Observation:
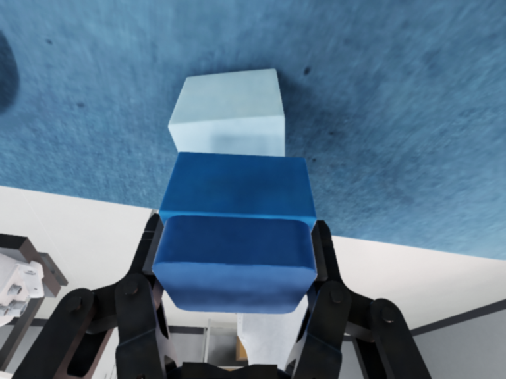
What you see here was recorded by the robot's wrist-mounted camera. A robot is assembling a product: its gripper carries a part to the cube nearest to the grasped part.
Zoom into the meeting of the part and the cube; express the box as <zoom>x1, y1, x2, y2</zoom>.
<zoom>120, 70, 390, 340</zoom>
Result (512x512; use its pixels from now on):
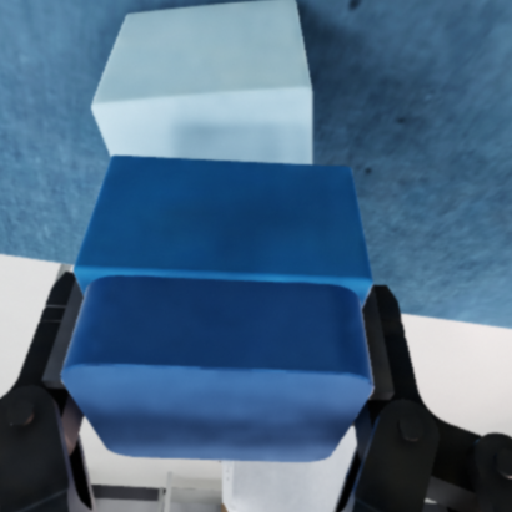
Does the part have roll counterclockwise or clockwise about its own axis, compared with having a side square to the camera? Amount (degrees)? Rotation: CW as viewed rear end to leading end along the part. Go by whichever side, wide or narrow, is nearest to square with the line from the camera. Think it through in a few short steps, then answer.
Across its leading end, its midline runs from (128, 233) to (331, 242)
Square to the camera, that would run from (128, 231) to (331, 243)
So it's rolled about 1° counterclockwise
Final answer: 1° counterclockwise
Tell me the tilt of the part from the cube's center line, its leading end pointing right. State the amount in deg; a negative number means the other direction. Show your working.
Leading end at (230, 237)
50 mm back along its center line: (220, 401)
If it were straight, that would be at (226, 399)
The difference has a component of 6.0 px left
At about 4.29 px/mm, that's 6.0 / 4.29 = 1.4 mm
Its rear end leans asin(1.4 / 50) = 2° that way, so its leading end points right
Final answer: 2
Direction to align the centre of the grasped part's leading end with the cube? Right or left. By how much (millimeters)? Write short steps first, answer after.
Leading end at (230, 237), cube at (217, 186)
Gap along the axis ≈ 26.1 mm
Pushed straight on, it lands at (232, 180)
Its miss has a component of 14.0 px right
Scale that way ≈ 2.89 px/mm
Offset = 14.0 / 2.89 = 4.8 mm
Final answer: 4.8 mm left
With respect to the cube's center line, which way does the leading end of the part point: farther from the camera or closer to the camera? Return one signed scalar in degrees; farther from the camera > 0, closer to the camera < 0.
-1
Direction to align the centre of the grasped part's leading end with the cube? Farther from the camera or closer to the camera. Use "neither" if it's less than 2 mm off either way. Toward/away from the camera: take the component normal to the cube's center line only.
Farther
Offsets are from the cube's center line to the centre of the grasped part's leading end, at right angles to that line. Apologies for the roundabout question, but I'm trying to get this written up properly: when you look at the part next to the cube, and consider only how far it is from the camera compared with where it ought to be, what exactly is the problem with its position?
It's too close to the camera
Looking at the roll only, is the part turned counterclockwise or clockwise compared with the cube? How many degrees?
8° clockwise
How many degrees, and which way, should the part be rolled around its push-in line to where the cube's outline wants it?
8° counterclockwise.
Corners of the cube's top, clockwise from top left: (91, 109), (313, 91), (311, 243), (149, 253)
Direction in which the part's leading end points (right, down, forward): [0.02, -0.75, 0.66]
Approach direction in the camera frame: [-0.01, -0.74, 0.68]
